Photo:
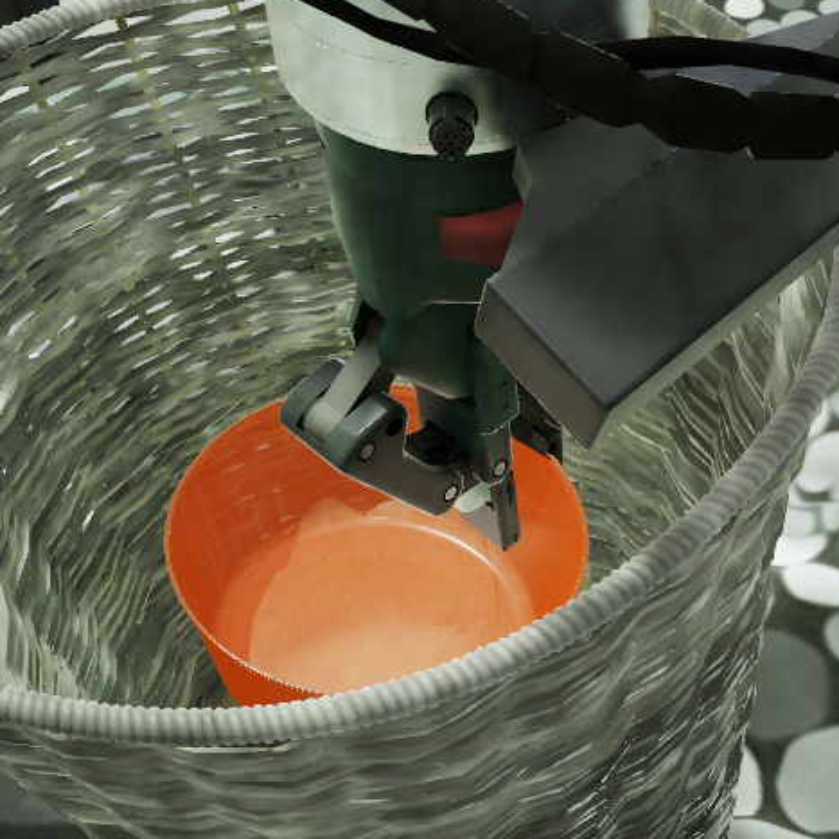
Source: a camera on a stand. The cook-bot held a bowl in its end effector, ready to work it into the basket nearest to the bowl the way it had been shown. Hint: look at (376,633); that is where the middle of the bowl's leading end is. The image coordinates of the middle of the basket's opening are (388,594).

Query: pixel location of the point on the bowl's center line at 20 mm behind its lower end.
(377,591)

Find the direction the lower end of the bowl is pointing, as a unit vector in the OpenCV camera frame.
[-0.09, 0.71, 0.70]

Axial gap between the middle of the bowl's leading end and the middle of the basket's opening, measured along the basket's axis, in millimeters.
8.2 mm

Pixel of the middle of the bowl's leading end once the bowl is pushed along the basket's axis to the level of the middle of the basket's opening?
(378,650)

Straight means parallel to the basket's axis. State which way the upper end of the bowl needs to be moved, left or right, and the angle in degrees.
Left, 6 degrees

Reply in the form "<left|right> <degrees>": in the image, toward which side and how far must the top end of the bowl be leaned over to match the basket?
left 6

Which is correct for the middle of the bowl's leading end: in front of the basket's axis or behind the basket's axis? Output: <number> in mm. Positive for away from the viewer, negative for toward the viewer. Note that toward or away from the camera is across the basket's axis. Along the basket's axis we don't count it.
-21.1

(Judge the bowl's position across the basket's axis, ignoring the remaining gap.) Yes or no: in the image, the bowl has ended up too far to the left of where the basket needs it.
Yes

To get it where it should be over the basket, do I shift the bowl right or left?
right
